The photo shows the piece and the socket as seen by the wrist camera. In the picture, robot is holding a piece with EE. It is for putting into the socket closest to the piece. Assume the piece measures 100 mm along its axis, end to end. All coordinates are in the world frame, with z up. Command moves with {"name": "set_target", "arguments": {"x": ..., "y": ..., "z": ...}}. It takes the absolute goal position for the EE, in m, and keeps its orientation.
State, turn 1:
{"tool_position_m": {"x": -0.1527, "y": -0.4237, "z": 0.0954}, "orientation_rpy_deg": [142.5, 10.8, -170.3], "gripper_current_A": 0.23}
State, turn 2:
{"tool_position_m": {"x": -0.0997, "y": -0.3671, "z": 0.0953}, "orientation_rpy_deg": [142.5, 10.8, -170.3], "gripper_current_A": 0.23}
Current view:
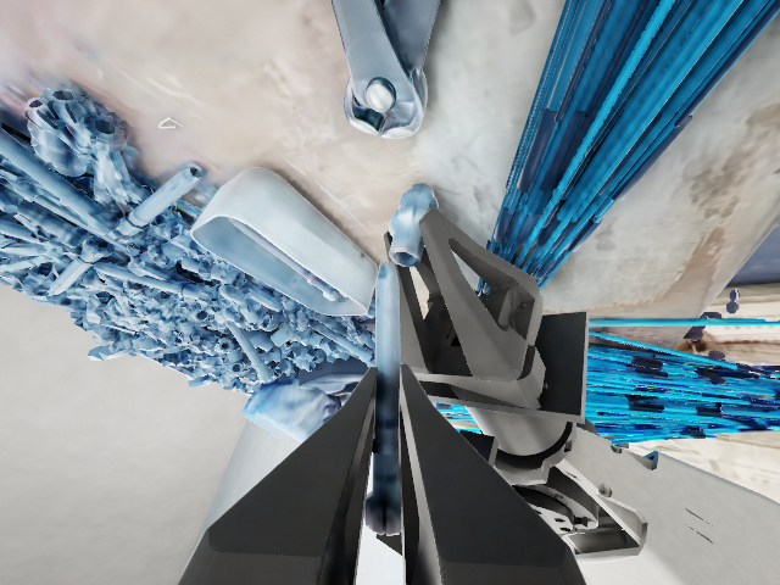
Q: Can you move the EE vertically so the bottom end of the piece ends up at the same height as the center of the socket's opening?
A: {"name": "set_target", "arguments": {"x": -0.0997, "y": -0.3671, "z": 0.0903}}
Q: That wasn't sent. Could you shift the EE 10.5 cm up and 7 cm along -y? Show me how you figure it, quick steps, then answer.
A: Now at {"x": -0.0997, "y": -0.3671, "z": 0.0953}
Move by {"x": 0.0000, "y": -0.0700, "z": 0.1050}
x: -0.0997 + 0.0000 = -0.0997
y: -0.3671 - 0.0700 = -0.4371
z: 0.0953 + 0.1050 = 0.2003
Final answer: {"name": "set_target", "arguments": {"x": -0.0997, "y": -0.4371, "z": 0.2003}}
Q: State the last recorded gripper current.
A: 0.23 A
